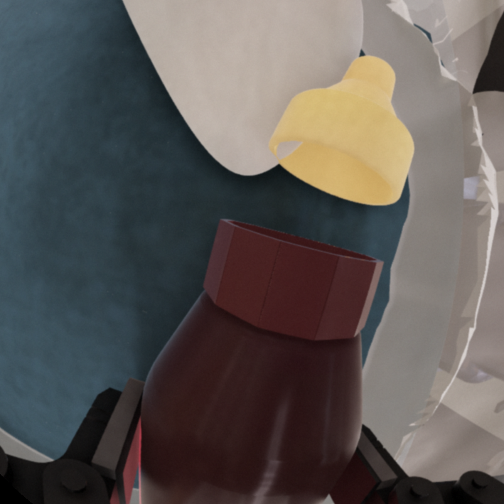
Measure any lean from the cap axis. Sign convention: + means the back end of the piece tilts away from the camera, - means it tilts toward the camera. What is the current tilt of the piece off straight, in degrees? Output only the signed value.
+7
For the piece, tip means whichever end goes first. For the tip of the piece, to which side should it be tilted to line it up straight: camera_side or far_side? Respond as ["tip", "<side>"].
["tip", "far_side"]
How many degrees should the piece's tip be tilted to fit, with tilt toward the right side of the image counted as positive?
9°
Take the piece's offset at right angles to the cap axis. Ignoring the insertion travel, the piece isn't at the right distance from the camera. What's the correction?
Move it farther from the camera.
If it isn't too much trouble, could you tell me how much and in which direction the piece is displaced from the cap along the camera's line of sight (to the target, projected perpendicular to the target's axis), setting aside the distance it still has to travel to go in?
18.4 mm toward the camera
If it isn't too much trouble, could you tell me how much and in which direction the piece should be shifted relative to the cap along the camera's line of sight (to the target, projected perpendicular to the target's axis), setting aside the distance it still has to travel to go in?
18.4 mm away from the camera
